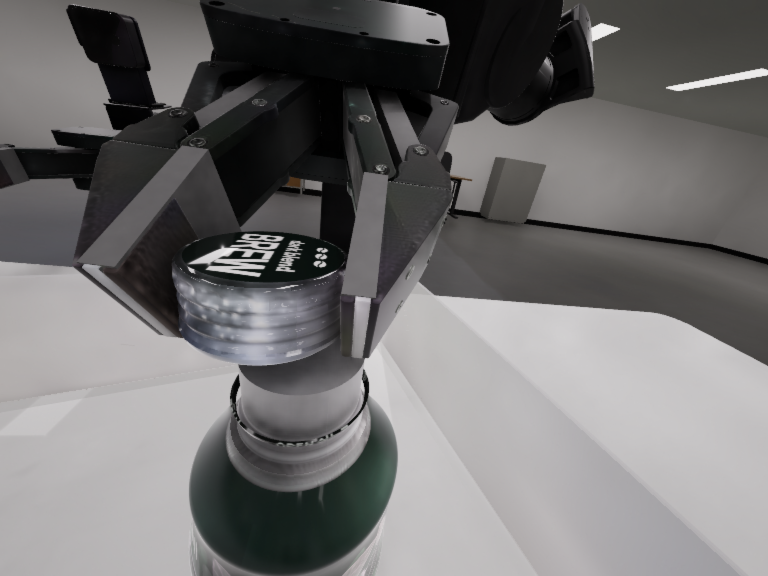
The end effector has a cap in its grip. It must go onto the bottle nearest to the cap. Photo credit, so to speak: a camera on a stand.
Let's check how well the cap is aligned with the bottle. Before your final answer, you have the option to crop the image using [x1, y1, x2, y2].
[30, 140, 400, 510]
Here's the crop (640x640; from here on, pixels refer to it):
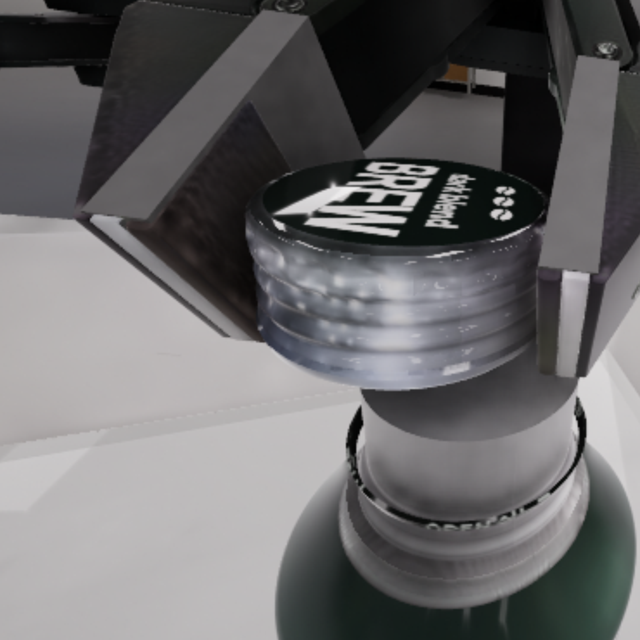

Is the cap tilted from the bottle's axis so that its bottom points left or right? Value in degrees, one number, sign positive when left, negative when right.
0

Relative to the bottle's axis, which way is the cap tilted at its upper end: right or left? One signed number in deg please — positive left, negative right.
0

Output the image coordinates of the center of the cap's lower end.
[420, 308]

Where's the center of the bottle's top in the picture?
[476, 359]

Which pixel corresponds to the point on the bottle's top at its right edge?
[578, 353]

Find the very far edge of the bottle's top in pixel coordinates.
[472, 302]

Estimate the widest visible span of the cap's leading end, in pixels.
286 px

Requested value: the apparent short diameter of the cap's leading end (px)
143 px

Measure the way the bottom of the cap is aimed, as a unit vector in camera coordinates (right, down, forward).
[-0.14, 0.90, 0.42]

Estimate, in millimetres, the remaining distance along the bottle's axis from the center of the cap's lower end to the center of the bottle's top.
10 mm

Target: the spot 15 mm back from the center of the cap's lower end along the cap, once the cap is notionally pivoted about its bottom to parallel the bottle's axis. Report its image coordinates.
[417, 214]

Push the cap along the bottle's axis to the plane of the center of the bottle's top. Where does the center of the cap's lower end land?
[421, 360]

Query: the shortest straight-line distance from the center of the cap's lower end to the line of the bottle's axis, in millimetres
8 mm
